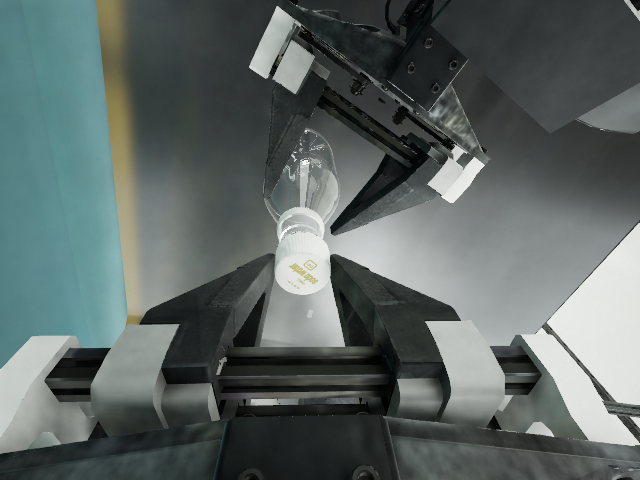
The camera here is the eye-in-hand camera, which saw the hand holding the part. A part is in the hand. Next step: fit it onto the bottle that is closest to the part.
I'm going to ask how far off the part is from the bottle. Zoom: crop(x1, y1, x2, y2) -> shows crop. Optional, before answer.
crop(240, 180, 350, 290)
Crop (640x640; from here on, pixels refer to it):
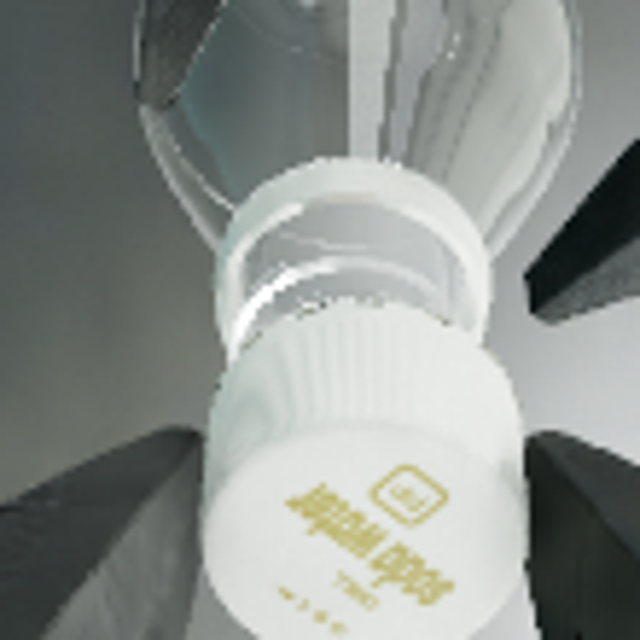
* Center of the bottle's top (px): [349, 389]
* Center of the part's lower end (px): [365, 430]
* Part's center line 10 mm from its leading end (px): [365, 493]
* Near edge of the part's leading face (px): [368, 296]
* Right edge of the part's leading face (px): [521, 432]
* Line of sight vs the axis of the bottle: 34°
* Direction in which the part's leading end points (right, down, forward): [-0.05, -0.55, 0.83]
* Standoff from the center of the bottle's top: 13.6 mm
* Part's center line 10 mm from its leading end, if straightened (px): [364, 491]
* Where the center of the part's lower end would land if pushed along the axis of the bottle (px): [366, 355]
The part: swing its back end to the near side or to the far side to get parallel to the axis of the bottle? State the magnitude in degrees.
1° to the near side
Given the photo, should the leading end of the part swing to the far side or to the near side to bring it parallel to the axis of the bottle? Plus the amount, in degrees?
1° to the far side
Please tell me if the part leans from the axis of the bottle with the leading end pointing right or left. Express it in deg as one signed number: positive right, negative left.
-1
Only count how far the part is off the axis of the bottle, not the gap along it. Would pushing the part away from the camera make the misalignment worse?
No
